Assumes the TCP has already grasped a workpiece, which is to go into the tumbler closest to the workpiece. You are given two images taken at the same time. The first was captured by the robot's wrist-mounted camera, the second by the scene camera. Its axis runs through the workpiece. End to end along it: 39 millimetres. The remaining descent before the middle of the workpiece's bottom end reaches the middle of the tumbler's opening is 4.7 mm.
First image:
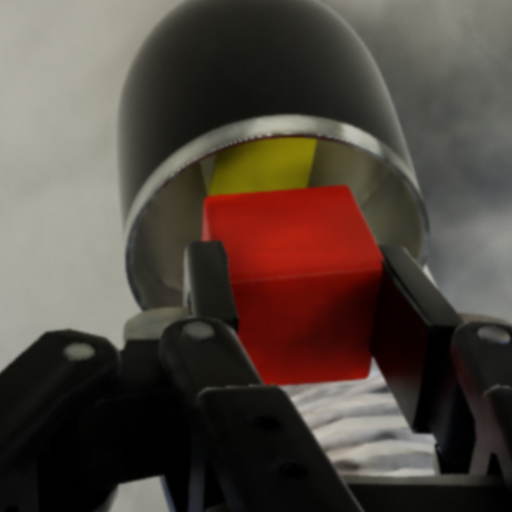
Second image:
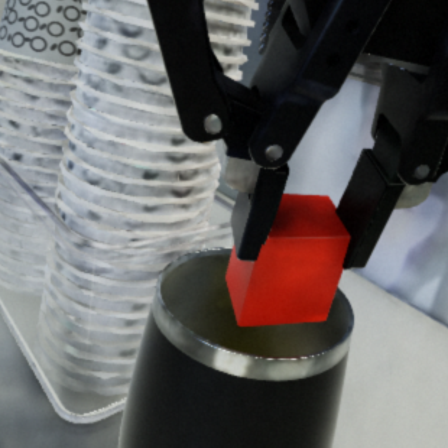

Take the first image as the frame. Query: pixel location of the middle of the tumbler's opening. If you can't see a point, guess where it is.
(276, 260)

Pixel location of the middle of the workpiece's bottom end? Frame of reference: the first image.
(271, 237)

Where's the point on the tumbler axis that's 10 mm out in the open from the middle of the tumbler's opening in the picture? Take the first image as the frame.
(281, 285)

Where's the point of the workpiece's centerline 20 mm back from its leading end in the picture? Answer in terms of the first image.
(282, 288)

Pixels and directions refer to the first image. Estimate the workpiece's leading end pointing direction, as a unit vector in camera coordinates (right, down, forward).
[-0.01, -0.53, 0.85]

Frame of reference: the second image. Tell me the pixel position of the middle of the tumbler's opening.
(256, 293)

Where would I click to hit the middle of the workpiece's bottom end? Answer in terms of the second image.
(273, 299)

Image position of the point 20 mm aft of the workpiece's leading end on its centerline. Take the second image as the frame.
(285, 253)

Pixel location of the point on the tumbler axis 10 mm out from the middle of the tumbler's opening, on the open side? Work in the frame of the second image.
(261, 271)

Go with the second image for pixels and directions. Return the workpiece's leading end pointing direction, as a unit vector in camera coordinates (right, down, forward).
[-0.21, 0.94, 0.26]

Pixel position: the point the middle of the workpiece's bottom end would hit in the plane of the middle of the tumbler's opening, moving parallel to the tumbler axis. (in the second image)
(271, 310)

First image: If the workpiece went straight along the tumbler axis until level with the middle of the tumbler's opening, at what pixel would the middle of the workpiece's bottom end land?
(268, 226)

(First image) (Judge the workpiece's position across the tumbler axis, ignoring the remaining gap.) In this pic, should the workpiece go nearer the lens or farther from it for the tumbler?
Farther

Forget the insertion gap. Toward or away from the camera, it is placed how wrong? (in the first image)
Too much toward the camera

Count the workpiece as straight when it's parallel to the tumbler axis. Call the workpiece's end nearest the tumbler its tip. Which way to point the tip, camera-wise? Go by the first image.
Toward the camera.

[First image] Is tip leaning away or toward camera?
away

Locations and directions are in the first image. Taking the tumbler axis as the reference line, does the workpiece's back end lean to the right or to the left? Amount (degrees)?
1° right

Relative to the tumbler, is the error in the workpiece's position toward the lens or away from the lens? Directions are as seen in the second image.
Toward the lens
